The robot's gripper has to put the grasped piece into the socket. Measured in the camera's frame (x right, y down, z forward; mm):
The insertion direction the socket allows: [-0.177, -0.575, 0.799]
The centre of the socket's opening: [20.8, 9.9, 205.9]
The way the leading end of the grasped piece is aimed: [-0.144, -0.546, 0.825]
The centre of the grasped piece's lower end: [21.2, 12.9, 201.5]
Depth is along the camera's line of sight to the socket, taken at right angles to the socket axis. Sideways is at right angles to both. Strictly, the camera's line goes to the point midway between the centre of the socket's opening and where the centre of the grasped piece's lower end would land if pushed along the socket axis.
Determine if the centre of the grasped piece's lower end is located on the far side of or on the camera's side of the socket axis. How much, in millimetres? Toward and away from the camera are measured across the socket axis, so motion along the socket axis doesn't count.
0 mm
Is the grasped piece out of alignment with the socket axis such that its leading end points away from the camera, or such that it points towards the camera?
away
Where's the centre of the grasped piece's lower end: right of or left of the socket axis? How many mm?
1 mm left
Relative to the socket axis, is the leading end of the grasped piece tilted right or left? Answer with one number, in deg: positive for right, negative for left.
1
